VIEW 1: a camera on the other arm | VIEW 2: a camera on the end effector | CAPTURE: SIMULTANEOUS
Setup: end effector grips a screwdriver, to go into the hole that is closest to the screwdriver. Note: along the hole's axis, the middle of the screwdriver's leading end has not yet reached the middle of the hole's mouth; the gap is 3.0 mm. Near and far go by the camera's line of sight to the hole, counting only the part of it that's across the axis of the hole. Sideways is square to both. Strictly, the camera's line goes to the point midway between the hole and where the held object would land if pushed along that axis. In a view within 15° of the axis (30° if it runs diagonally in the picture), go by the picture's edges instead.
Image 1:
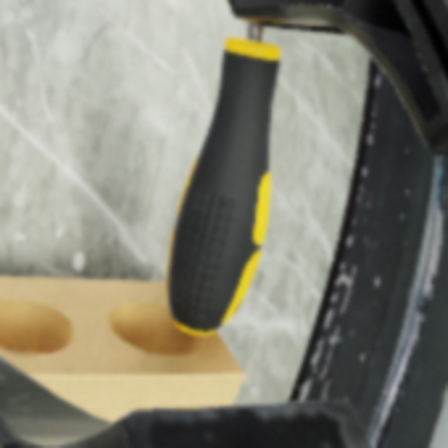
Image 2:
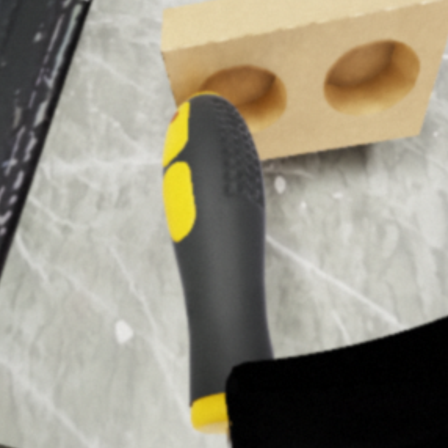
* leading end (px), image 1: (194, 325)
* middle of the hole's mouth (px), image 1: (155, 327)
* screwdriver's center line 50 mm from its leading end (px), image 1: (227, 195)
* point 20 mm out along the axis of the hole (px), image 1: (169, 279)
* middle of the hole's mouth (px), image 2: (241, 102)
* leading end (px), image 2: (205, 108)
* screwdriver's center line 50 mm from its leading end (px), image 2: (216, 214)
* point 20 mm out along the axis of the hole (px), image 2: (248, 136)
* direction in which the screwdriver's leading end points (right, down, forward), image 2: [-0.06, -0.71, 0.70]
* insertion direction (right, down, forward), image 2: [-0.05, -0.69, 0.72]
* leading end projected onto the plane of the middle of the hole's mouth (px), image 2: (204, 103)
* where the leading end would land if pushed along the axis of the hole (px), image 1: (192, 331)

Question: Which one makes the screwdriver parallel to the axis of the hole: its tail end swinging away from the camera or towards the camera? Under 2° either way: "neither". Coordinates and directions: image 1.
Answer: neither

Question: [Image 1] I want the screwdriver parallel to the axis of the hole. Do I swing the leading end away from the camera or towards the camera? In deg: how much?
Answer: away, 1°

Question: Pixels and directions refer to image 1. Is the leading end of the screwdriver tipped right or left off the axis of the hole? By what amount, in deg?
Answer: right, 1°

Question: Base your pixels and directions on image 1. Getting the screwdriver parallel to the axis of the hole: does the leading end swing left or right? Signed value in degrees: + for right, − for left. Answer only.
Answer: -1

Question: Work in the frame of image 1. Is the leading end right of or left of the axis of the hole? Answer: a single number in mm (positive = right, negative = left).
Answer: 14

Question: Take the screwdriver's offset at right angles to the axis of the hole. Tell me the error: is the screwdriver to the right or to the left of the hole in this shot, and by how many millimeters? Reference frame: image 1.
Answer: To the right, 14 millimeters

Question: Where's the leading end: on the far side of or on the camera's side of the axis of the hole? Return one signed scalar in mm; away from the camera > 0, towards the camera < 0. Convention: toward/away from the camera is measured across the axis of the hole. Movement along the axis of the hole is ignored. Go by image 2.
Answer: -2

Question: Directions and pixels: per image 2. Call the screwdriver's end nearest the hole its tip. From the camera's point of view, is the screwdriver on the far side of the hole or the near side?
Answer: The near side
